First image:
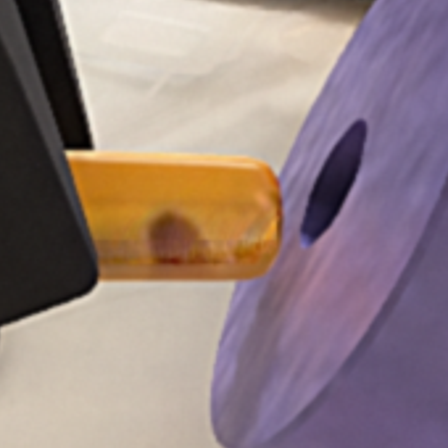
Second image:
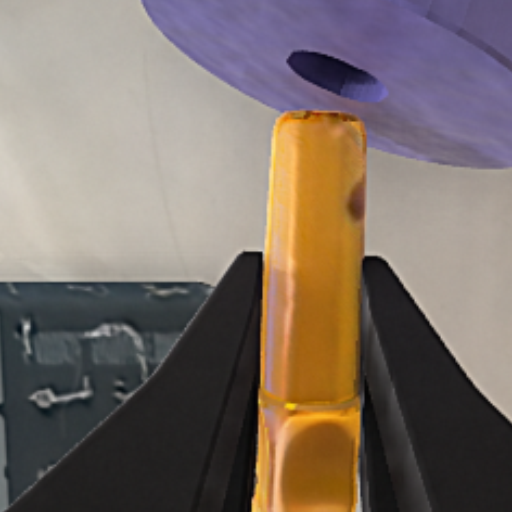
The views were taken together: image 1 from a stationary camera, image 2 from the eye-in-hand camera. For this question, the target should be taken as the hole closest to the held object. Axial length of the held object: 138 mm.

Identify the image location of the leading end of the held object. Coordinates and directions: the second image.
x=320, y=111
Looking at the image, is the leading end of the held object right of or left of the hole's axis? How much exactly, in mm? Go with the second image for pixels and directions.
0.3 mm left
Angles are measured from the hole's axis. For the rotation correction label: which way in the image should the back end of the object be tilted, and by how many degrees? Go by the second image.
Left, 19°
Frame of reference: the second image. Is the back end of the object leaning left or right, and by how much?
Right, 19°
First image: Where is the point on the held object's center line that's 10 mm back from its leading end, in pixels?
x=178, y=217
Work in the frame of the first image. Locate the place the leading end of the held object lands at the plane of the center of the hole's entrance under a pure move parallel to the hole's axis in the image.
x=295, y=229
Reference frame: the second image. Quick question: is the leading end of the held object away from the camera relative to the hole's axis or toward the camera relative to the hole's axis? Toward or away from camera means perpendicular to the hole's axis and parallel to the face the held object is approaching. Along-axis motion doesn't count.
Away
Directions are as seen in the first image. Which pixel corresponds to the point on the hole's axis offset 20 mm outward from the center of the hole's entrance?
x=142, y=94
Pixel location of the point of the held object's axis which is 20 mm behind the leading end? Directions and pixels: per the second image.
x=314, y=265
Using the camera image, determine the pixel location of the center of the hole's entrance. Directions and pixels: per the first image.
x=332, y=183
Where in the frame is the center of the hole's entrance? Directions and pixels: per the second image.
x=336, y=77
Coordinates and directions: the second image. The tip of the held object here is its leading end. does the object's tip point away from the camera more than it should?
no
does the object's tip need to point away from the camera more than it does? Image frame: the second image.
yes
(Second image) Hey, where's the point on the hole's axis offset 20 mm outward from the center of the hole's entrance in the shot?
x=277, y=229
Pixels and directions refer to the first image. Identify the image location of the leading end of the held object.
x=274, y=219
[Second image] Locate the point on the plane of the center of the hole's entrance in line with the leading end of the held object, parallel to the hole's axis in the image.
x=326, y=94
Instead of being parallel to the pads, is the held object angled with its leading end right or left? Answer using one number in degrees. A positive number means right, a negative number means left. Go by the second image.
1
